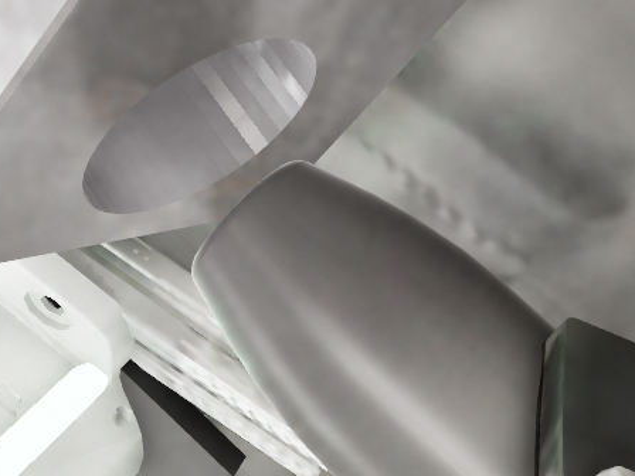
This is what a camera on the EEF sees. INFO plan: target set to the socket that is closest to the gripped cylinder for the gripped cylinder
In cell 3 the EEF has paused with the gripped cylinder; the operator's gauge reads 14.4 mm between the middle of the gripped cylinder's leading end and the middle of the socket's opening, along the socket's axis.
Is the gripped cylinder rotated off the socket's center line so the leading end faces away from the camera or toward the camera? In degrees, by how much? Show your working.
If it were straight, the gripped cylinder would be seen about 71° from end-on
It's seen about 79° from end-on
Its rear end leans 79 - 71 = 8° away from the camera, so its leading end points toward the camera
Answer: Toward, 8°
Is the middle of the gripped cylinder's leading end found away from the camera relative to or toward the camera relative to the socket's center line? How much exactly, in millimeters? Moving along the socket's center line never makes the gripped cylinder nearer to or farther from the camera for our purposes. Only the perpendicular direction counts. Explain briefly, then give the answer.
Leading end at (244, 213), socket at (207, 130)
Gap along the axis ≈ 14.4 mm
Pushed straight in, it lands at (195, 145)
Its miss has a component of 6.3 px away from the camera
Scale that way ≈ 2.58 px/mm
Offset = 6.3 / 2.58 = 2.4 mm
Answer: Away, 2.4 mm
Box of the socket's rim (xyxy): [82, 38, 316, 213]
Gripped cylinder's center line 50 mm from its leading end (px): (480, 430)
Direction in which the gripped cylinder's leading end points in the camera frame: [-0.75, -0.66, 0.08]
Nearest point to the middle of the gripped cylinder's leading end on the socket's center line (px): (256, 198)
